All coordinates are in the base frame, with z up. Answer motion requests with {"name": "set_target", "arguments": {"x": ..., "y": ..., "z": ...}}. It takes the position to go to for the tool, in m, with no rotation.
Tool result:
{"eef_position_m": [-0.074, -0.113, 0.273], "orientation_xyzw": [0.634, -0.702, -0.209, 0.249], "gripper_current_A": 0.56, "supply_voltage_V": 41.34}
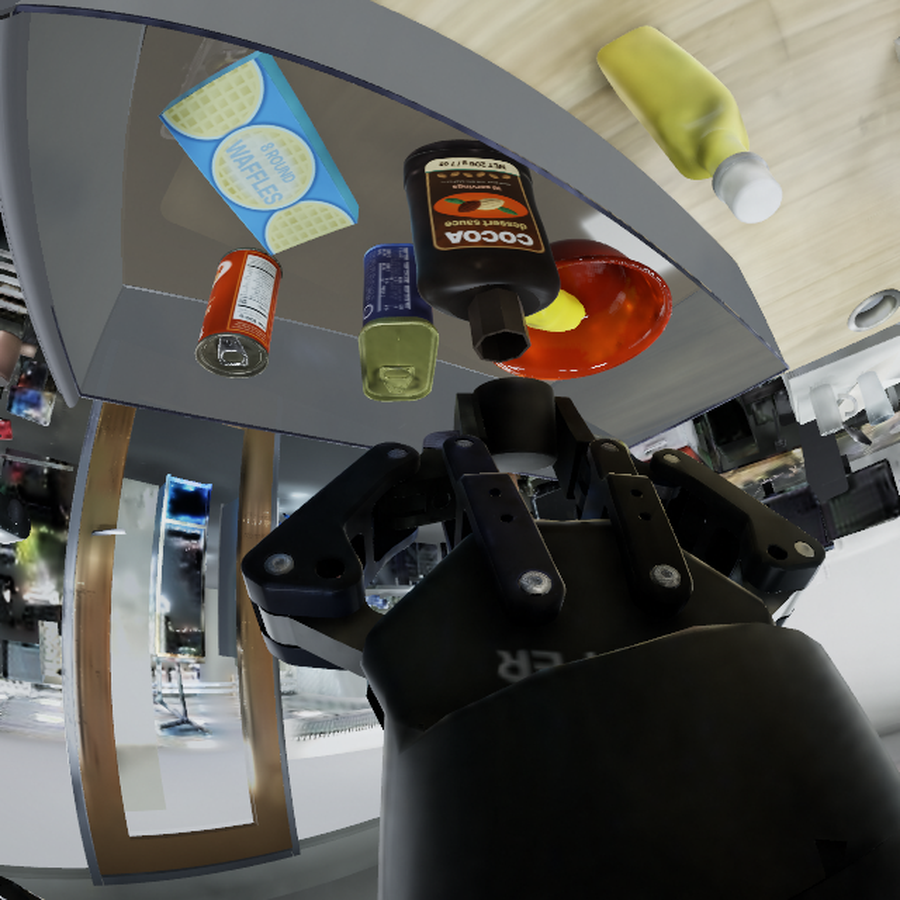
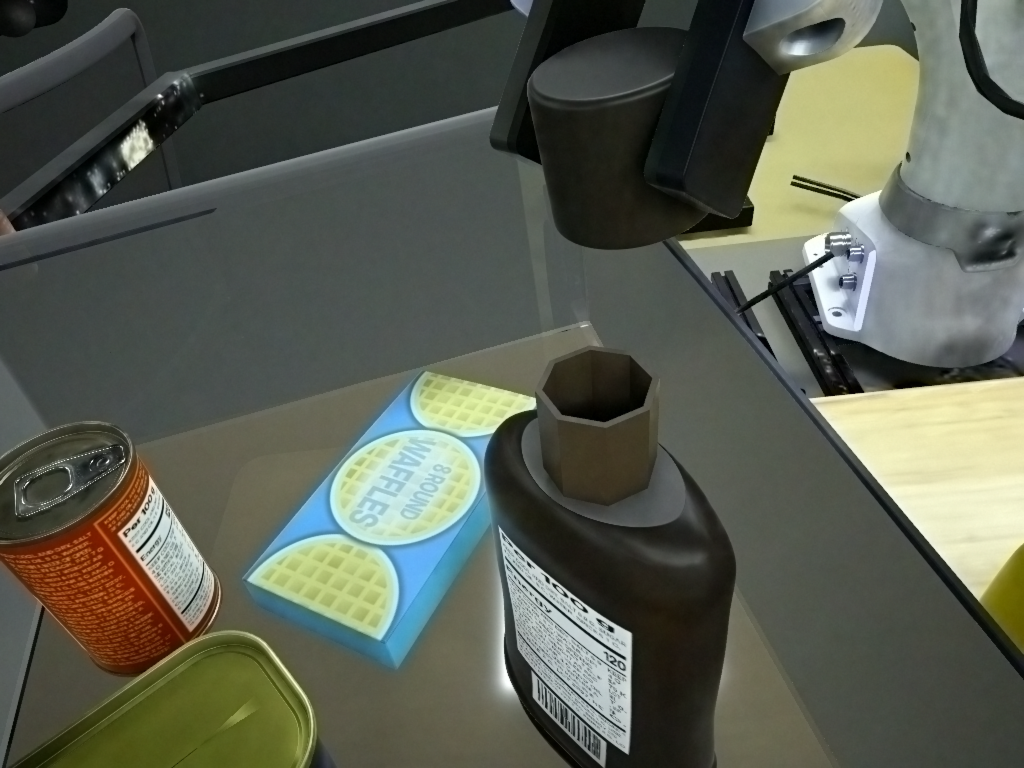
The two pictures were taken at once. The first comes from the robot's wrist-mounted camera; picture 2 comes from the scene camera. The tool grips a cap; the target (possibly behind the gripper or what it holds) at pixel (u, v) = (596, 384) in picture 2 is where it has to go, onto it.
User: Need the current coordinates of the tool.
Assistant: [-0.074, -0.113, 0.273]
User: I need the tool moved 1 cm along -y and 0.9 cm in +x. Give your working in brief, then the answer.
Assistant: Now at [-0.074, -0.113, 0.273]
Move by [0.009, -0.010, 0.000]
x: -0.074 + 0.009 = -0.065
y: -0.113 - 0.010 = -0.123
z: 0.273 + 0.000 = 0.273
Final answer: {"name": "set_target", "arguments": {"x": -0.065, "y": -0.123, "z": 0.273}}
